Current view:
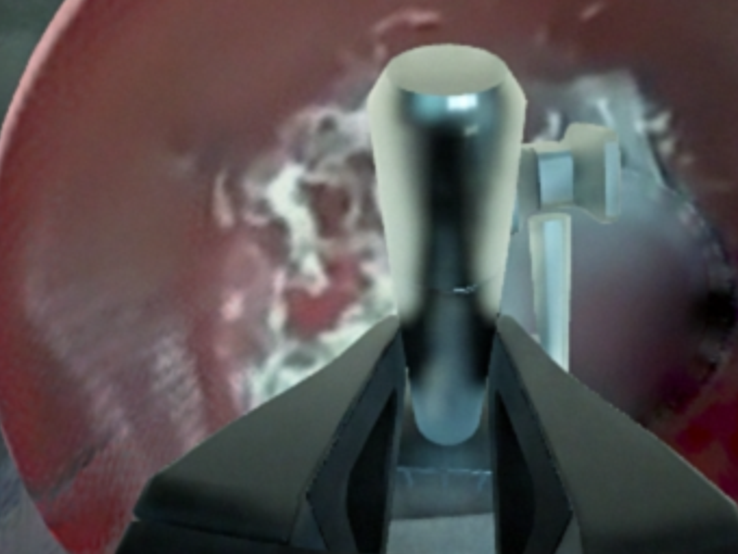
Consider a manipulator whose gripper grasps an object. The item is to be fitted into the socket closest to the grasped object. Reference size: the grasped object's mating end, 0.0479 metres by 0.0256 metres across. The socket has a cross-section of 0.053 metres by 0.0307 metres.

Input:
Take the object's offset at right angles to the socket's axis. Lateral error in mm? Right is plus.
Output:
-3.6 mm
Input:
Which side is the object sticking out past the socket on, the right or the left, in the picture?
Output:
left
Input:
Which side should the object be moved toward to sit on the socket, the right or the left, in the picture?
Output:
right
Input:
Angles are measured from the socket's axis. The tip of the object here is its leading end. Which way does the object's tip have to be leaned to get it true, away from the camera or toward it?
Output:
Toward
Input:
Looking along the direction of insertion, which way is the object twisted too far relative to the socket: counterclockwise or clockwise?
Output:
clockwise
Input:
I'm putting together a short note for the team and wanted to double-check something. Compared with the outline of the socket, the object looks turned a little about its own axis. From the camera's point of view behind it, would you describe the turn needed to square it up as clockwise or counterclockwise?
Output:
Counterclockwise
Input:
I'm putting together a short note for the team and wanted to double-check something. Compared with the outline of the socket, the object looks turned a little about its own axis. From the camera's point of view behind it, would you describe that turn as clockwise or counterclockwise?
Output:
Clockwise
